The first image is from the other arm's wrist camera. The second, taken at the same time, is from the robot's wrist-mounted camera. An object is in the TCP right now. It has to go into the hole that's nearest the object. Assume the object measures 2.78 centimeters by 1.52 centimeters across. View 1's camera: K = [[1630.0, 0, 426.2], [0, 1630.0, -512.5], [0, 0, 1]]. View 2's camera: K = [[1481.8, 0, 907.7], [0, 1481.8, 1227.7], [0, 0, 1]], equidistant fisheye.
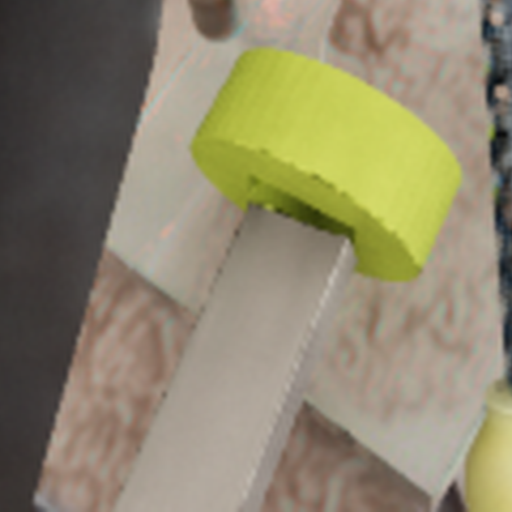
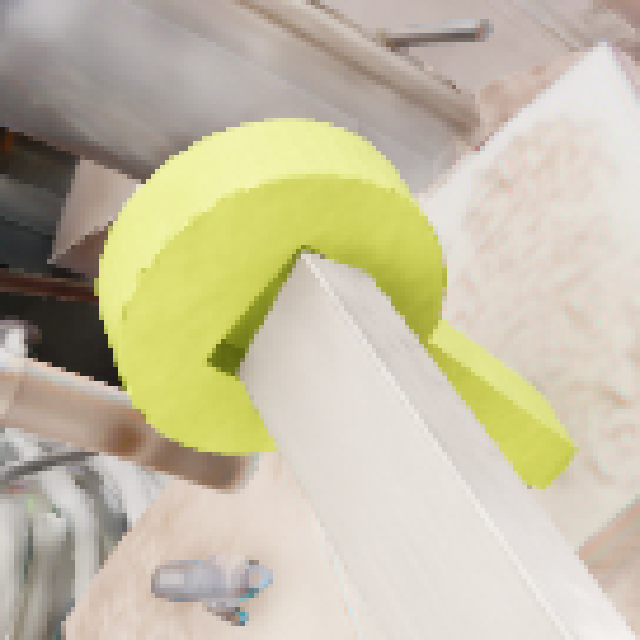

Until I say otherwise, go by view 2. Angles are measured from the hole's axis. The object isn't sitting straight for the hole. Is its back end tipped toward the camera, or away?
Toward

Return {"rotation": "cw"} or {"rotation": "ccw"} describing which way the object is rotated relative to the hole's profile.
{"rotation": "ccw"}

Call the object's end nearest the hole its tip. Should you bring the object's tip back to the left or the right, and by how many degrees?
The right, 3°

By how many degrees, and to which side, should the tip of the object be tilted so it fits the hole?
3° to the right

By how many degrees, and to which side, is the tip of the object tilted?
3° to the left

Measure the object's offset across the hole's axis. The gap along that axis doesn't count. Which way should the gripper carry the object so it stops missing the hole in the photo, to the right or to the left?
It should carry it to the left.
